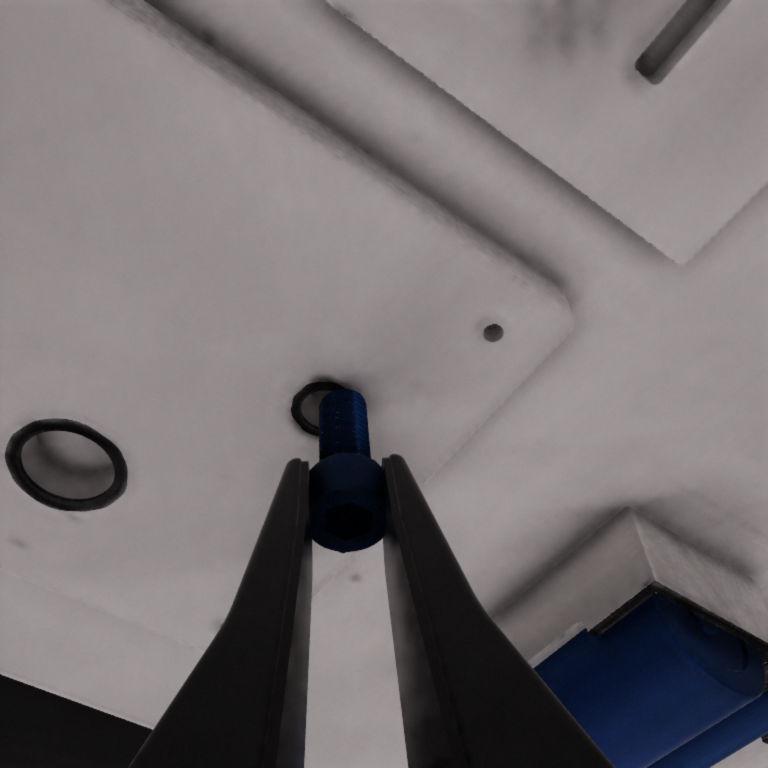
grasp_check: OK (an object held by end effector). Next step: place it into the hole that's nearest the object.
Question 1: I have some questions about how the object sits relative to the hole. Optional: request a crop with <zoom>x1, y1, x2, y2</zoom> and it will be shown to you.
<zoom>250, 330, 440, 520</zoom>
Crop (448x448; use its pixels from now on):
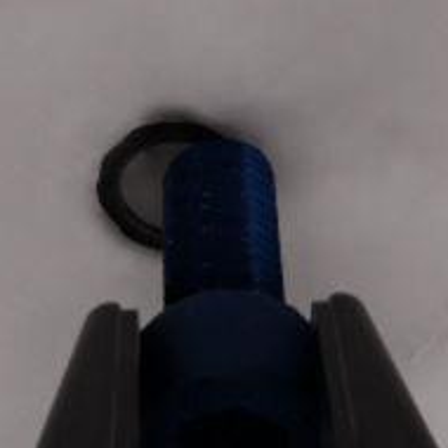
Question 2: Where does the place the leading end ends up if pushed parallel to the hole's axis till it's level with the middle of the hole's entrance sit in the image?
[219, 165]
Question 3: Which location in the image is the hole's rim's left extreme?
[119, 185]
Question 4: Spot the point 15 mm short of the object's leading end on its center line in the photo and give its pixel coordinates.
[224, 311]
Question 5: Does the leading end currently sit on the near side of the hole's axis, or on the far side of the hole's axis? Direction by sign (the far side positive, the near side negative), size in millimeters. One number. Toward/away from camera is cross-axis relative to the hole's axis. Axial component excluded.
-2.6
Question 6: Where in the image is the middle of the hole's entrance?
[178, 190]
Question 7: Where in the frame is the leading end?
[218, 179]
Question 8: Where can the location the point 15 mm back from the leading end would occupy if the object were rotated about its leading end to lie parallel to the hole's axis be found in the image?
[209, 312]
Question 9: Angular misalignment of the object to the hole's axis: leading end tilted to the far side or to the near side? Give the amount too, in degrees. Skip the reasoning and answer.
0°
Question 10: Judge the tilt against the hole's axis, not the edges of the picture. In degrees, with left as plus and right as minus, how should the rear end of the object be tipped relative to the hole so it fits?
+4°
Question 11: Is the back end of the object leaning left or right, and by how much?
Right, 4°
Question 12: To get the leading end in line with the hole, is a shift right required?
no
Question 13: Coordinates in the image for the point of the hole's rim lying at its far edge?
[175, 237]
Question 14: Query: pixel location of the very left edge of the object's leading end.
[162, 177]
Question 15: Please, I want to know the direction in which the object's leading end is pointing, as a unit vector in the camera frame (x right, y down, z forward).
[-0.07, -0.56, 0.82]
